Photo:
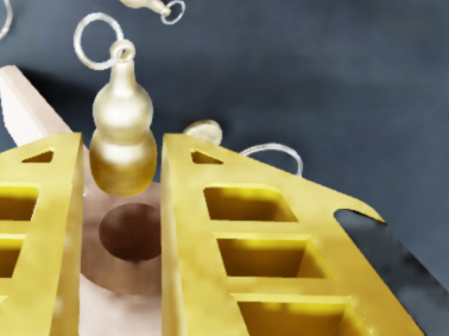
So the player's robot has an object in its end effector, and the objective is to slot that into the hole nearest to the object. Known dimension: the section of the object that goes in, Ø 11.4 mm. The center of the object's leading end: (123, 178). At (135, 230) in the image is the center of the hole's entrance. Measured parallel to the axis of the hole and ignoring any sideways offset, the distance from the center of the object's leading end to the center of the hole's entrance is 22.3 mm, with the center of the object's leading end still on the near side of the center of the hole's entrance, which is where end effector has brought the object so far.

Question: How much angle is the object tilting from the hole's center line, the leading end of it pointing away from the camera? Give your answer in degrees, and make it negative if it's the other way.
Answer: -1

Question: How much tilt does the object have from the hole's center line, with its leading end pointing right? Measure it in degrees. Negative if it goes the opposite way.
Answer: 0

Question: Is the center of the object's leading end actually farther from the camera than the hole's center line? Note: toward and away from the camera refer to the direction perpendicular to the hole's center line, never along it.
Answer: No

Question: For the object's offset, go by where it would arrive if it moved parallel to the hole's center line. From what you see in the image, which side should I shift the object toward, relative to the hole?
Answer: The right

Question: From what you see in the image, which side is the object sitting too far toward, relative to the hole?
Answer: The left

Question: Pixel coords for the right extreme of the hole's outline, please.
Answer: (172, 231)

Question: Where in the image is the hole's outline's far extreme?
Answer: (135, 202)

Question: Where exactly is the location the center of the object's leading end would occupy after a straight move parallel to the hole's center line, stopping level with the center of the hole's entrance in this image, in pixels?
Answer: (123, 262)

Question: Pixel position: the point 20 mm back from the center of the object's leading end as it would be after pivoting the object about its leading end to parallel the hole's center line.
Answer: (122, 83)
